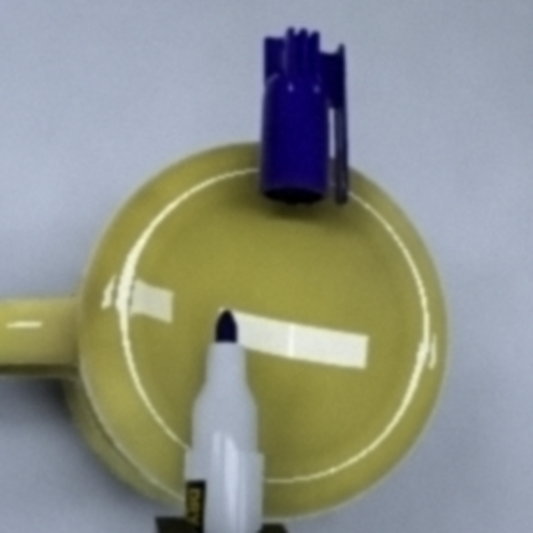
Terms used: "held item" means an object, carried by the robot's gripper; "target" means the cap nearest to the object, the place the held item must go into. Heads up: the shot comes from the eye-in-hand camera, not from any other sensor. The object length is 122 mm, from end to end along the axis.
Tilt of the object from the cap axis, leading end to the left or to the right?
left

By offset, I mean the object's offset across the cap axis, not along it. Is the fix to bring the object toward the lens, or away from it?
Away from the lens, 15.3 mm.

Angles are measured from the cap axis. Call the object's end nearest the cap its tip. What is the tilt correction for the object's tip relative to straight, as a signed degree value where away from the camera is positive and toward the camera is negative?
-6.0°

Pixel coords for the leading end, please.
(226, 309)

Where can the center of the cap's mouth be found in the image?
(293, 195)

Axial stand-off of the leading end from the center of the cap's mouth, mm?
28.5 mm

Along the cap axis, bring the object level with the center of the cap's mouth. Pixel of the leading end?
(233, 171)
